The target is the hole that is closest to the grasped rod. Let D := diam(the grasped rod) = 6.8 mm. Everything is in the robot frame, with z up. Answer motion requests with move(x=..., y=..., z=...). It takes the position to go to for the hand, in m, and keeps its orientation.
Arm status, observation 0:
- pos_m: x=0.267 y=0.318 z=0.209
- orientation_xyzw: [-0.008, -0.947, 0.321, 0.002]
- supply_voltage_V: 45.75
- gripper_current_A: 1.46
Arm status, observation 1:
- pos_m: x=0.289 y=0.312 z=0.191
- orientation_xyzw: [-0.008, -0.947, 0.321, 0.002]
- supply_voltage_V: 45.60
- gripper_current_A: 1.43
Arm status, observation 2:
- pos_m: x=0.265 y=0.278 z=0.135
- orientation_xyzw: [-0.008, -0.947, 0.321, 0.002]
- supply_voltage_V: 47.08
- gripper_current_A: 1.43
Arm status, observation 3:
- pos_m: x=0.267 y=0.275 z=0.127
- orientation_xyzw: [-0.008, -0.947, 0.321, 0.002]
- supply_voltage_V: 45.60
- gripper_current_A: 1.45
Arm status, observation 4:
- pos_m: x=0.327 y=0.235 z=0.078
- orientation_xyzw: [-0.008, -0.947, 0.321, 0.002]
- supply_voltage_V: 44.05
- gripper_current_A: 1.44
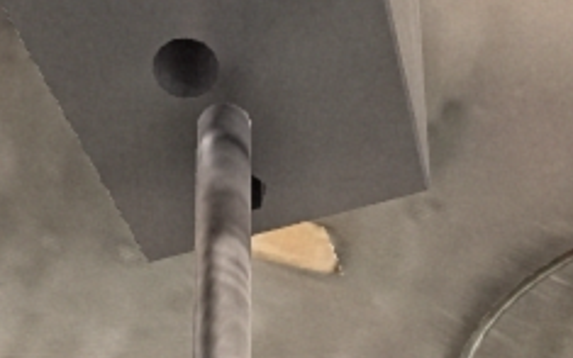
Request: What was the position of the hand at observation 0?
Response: x=0.267 y=0.318 z=0.209
